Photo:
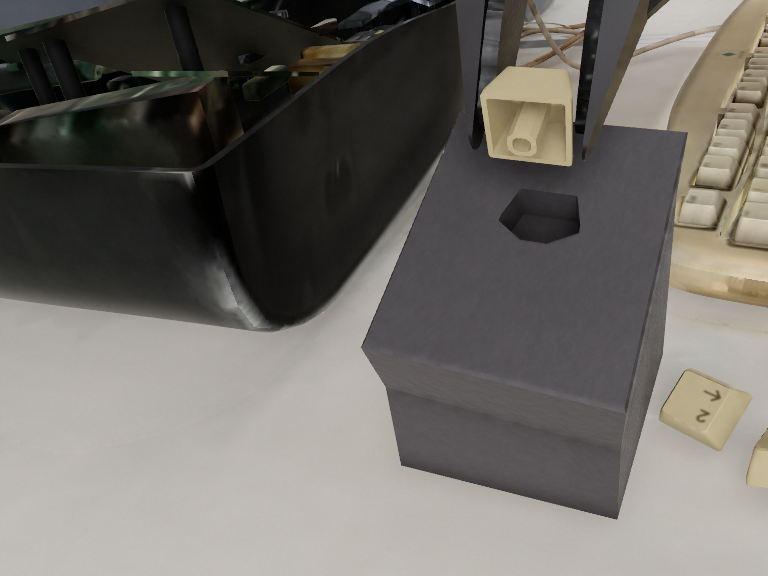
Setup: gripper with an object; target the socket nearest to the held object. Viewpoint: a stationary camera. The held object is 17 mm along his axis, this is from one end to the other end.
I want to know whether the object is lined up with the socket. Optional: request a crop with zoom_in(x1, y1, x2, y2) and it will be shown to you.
zoom_in(400, 20, 680, 300)
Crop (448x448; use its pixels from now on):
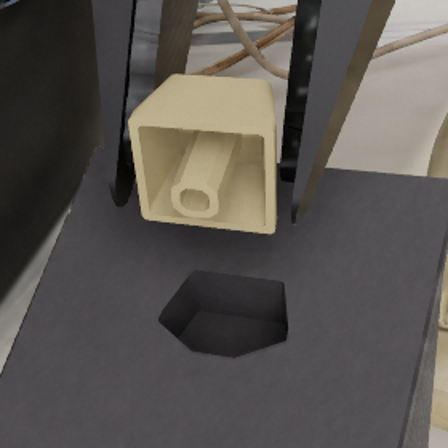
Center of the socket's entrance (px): [225, 314]
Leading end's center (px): [212, 213]
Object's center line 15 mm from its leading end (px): [205, 120]
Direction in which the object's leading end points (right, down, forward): [0.23, 0.56, 0.80]
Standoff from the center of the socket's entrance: 20.5 mm
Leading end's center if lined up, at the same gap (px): [217, 217]
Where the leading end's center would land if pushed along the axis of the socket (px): [220, 310]
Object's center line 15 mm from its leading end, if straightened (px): [204, 126]
